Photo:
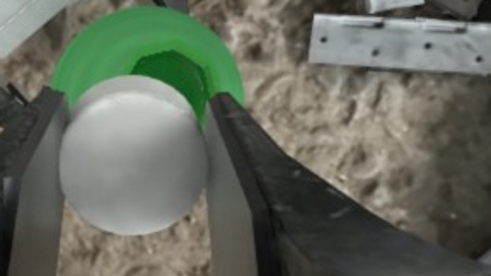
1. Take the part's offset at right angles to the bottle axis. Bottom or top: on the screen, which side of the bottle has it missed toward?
bottom

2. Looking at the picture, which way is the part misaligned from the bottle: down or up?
Down

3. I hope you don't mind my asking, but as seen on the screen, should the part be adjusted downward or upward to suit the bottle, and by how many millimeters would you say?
Upward, 11.0 mm

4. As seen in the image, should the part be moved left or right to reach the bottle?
Right

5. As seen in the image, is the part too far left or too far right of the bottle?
Too far left

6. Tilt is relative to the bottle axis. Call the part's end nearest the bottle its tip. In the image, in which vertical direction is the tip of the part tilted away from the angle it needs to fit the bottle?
Up

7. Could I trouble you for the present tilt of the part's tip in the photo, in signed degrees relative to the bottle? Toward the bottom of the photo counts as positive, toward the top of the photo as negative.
-17°
